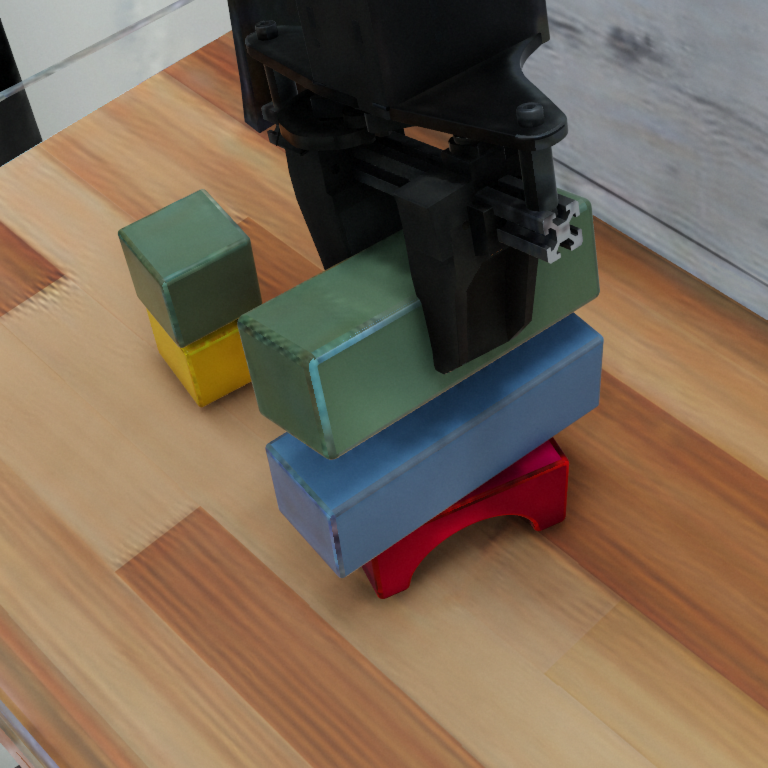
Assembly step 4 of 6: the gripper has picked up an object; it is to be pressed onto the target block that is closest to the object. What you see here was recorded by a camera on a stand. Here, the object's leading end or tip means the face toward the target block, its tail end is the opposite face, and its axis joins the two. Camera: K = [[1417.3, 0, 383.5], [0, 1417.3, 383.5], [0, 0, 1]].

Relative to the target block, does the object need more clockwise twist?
Yes.
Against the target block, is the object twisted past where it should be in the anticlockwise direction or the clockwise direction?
anticlockwise
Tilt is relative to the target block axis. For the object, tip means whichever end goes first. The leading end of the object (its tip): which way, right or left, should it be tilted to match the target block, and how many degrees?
Left, 5°
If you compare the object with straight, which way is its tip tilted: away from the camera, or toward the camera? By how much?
Toward the camera, 15 degrees
